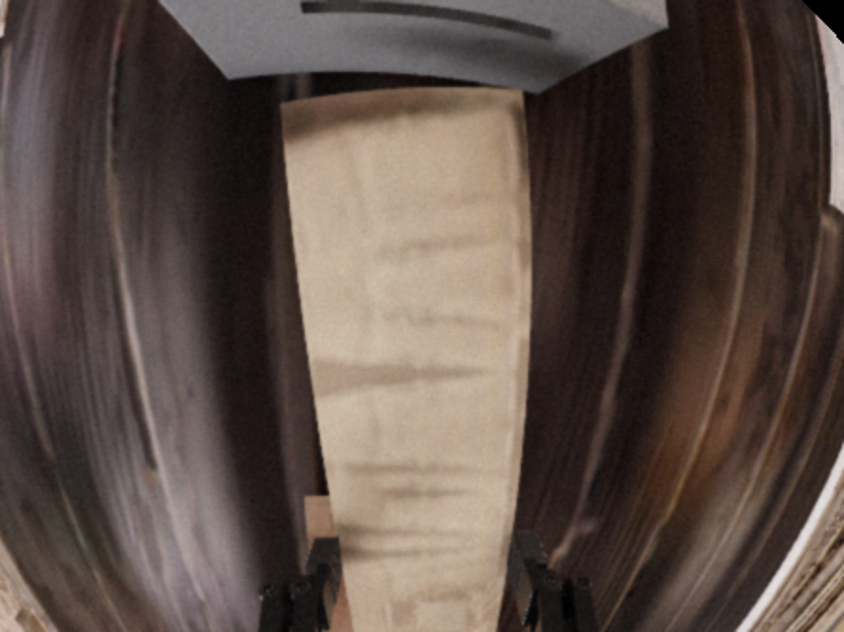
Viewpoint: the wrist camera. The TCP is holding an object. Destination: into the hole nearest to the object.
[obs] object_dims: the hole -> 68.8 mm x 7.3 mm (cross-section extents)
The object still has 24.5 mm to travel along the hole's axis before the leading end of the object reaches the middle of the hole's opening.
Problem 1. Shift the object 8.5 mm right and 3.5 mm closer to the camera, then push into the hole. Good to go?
No. Tilt the object's rear end 6° left, pivoting on its leading end. Turn it 8° clockwise, as seen from its rear end. Then make that move, and guide it straight in.
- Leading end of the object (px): (401, 89)
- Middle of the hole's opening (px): (435, 12)
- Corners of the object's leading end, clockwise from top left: (280, 103), (522, 89), (520, 92), (282, 105)
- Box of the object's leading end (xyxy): [280, 89, 522, 105]
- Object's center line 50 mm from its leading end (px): (414, 263)
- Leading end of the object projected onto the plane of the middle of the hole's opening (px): (402, 16)
